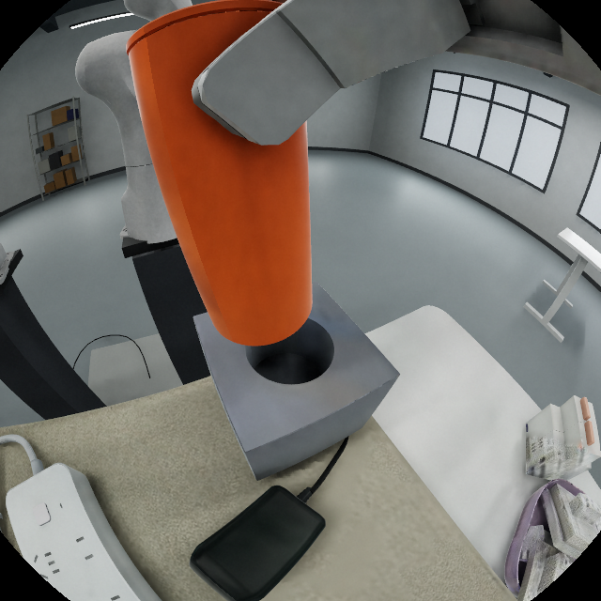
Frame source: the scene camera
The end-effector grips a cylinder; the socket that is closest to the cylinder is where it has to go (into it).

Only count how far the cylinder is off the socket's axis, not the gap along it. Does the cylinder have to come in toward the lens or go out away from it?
out
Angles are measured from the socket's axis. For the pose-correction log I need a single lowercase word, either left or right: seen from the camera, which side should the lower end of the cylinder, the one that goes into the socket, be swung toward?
left
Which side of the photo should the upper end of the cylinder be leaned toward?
The right.
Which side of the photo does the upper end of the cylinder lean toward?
The left.
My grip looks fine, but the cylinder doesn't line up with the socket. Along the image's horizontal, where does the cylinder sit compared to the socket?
To the left of it.
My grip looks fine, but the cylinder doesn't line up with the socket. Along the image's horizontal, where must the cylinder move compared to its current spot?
To the right of it.
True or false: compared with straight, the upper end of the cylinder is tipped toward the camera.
True
